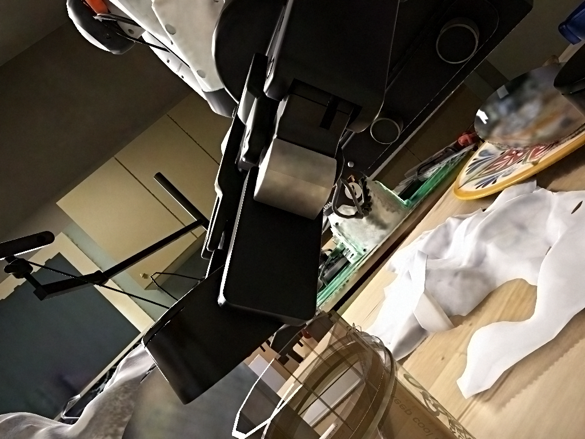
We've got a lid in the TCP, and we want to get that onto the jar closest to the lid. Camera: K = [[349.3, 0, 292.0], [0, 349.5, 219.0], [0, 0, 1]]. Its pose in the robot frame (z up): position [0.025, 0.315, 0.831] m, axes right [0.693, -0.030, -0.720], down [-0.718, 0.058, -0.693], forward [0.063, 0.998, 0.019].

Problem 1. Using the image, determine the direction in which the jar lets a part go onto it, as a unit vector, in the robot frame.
[0.00, 0.00, -1.00]
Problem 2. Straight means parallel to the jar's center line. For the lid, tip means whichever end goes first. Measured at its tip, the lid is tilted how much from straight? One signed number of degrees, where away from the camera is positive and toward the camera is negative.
-4.5°
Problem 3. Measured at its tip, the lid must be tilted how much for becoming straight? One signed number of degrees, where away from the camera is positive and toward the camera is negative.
+4.5°
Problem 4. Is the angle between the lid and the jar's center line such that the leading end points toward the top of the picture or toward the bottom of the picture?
Down
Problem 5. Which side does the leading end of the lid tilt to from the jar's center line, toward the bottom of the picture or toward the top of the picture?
Down
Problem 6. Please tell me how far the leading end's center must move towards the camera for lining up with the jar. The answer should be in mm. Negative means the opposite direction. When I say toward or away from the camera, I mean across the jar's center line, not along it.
0.5
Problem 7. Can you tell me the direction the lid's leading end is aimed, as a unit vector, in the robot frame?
[-0.11, -0.11, -0.99]
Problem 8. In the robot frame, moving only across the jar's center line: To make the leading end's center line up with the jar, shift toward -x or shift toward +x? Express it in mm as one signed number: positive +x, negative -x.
0.0
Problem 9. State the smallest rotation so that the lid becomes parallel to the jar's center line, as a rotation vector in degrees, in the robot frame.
[6, -6, 0]
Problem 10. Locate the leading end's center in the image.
[257, 339]
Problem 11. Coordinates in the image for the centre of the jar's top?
[286, 367]
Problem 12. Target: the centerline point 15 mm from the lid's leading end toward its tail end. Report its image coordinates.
[226, 298]
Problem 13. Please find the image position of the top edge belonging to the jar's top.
[333, 309]
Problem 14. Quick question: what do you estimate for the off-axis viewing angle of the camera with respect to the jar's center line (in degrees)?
76.1 degrees
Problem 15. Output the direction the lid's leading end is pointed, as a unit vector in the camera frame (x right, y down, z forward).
[0.64, 0.76, -0.13]
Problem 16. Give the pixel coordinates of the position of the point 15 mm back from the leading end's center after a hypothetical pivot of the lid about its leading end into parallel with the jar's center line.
[220, 303]
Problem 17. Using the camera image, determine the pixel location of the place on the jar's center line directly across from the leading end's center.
[257, 339]
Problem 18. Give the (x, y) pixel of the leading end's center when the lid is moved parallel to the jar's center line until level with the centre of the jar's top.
[286, 366]
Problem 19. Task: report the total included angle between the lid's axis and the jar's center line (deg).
8.7 degrees
